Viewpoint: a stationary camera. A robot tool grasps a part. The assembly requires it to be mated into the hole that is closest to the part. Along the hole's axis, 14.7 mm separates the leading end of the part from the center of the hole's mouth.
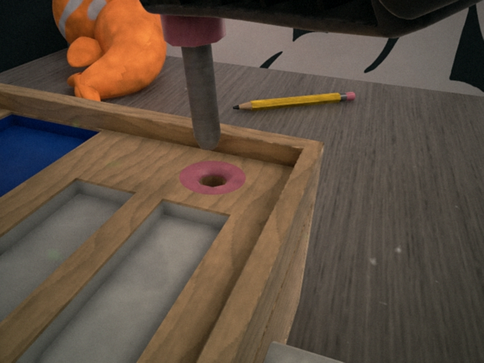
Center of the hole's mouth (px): (212, 176)
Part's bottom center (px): (209, 146)
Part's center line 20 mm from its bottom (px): (200, 82)
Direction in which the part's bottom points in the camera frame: [0.07, 0.84, 0.54]
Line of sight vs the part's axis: 62°
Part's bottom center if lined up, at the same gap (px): (213, 136)
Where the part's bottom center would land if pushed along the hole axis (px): (208, 188)
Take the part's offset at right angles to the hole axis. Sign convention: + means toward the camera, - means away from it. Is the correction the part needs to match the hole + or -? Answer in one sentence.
The correction is -.
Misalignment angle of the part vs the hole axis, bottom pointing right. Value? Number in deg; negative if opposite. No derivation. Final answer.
+7
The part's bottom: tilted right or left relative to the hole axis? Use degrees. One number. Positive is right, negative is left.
+7
